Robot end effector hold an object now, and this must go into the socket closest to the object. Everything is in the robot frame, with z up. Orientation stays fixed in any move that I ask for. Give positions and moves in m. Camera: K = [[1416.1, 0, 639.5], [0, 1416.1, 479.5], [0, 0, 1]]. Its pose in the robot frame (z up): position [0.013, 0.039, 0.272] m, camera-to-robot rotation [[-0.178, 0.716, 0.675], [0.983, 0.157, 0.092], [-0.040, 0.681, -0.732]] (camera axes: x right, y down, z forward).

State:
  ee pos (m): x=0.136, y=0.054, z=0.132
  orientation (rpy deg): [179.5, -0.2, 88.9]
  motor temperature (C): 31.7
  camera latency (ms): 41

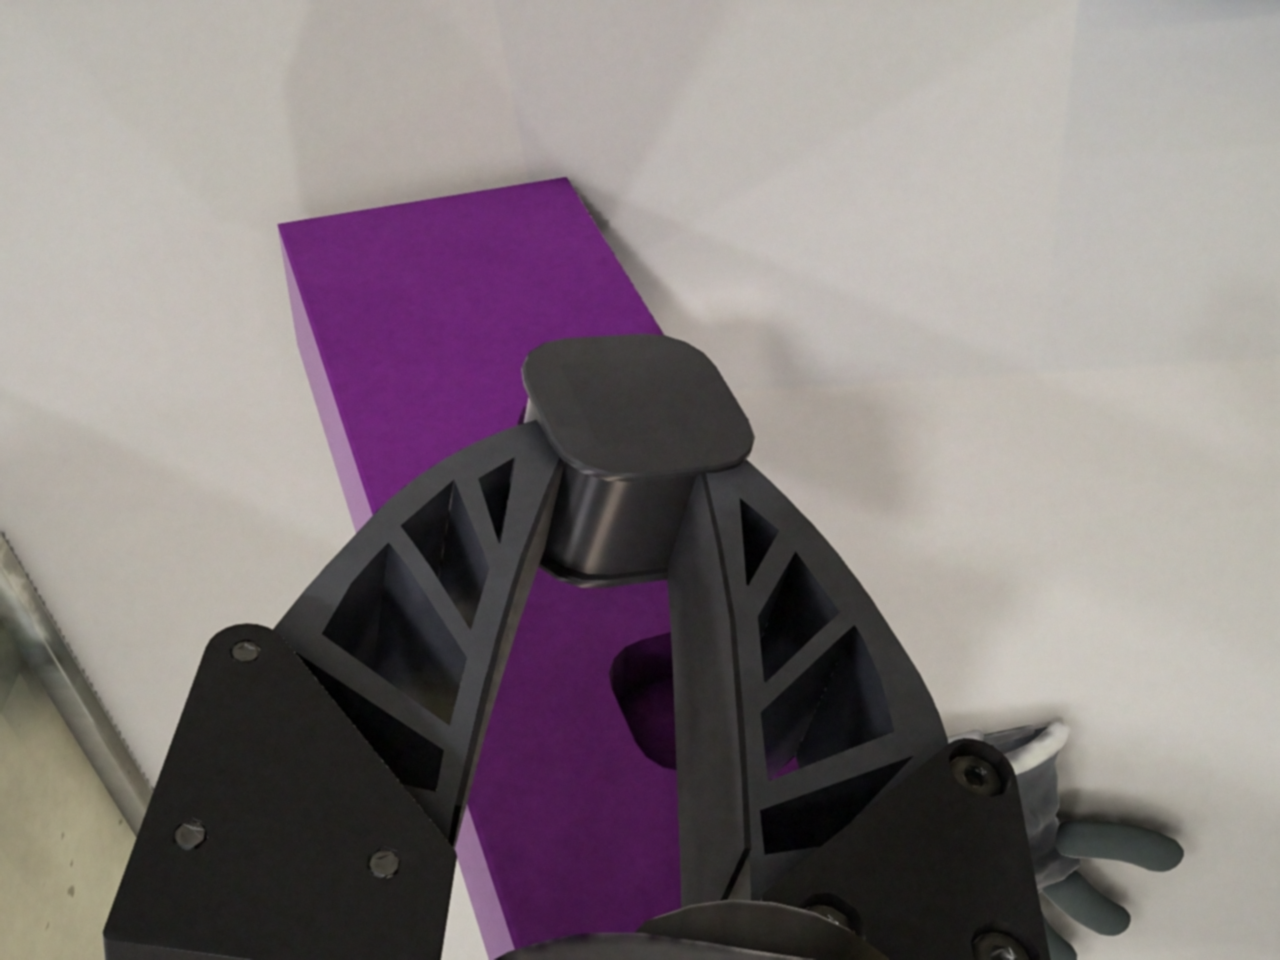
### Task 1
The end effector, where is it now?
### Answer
x=0.136, y=0.054, z=0.132
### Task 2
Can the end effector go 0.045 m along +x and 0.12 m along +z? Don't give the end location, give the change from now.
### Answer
x=0.045, y=0.000, z=0.120
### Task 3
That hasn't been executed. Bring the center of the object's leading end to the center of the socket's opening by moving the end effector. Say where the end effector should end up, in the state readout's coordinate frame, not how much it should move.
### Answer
x=0.179, y=0.076, z=0.125
